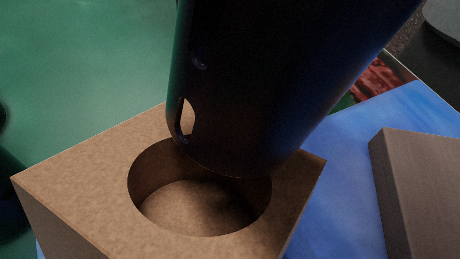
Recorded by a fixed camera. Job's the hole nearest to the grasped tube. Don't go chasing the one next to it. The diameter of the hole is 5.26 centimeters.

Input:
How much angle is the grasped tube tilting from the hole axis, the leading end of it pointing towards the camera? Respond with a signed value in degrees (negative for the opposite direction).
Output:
-17

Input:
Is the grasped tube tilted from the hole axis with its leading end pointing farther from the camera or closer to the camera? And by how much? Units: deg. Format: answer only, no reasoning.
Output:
17° farther

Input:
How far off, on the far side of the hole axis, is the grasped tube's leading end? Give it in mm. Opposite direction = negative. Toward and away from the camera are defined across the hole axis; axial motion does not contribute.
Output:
+16

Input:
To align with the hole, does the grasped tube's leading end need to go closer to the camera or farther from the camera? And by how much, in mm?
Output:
16 mm closer
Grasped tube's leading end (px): (233, 118)
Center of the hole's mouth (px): (202, 174)
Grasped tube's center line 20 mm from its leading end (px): (250, 80)
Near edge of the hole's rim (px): (190, 236)
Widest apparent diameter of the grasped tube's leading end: 136 px
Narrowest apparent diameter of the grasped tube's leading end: 100 px
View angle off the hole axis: 47°
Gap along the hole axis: 16 mm
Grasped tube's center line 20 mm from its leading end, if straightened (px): (242, 69)
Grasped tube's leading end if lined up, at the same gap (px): (206, 139)
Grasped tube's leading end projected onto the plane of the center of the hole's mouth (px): (227, 151)
